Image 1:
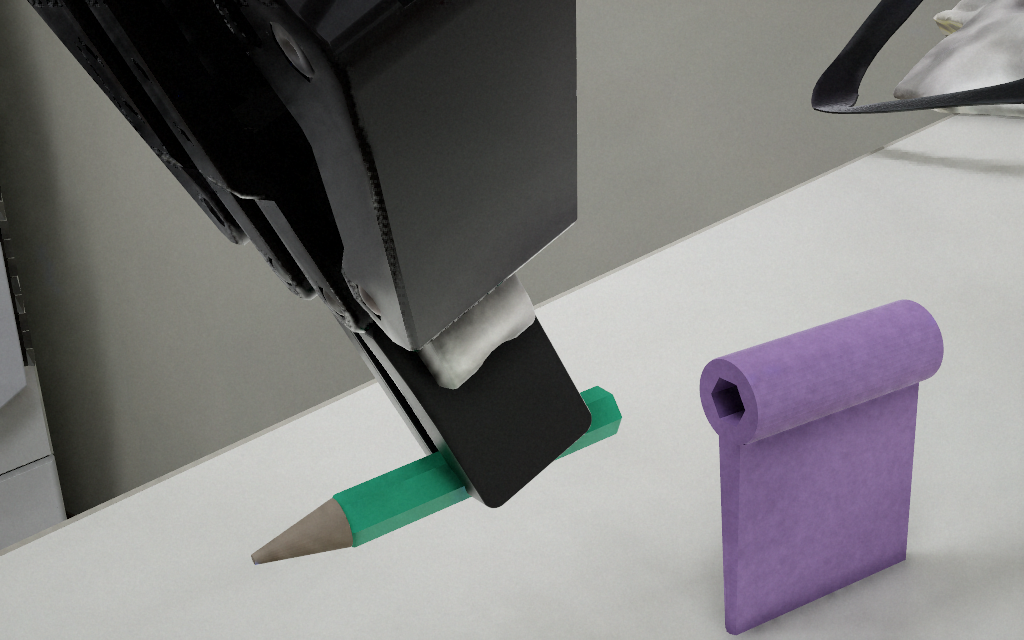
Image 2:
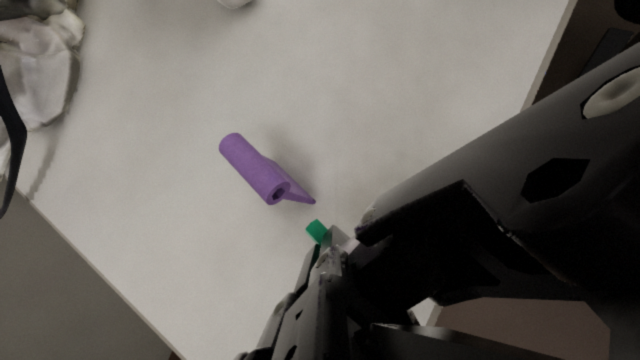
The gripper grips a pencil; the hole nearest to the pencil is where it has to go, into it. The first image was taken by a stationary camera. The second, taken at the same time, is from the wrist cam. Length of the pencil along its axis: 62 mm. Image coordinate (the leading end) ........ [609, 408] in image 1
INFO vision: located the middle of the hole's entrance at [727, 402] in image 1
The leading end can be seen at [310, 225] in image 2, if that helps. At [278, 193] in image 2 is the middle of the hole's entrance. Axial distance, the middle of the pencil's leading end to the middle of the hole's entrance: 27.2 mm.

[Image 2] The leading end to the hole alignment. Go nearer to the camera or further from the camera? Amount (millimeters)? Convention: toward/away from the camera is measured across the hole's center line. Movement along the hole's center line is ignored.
Further, 8 mm
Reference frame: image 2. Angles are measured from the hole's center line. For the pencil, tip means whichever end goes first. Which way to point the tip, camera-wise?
Away from the camera.
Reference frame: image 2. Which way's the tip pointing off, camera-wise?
Toward the camera.
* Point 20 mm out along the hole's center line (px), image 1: [636, 433]
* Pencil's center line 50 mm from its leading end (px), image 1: [329, 527]
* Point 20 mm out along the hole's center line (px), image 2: [303, 219]
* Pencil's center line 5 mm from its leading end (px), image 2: [318, 232]
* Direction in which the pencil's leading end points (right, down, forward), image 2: [-0.69, -0.65, 0.31]
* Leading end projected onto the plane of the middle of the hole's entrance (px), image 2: [274, 187]
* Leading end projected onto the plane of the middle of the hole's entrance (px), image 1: [738, 366]
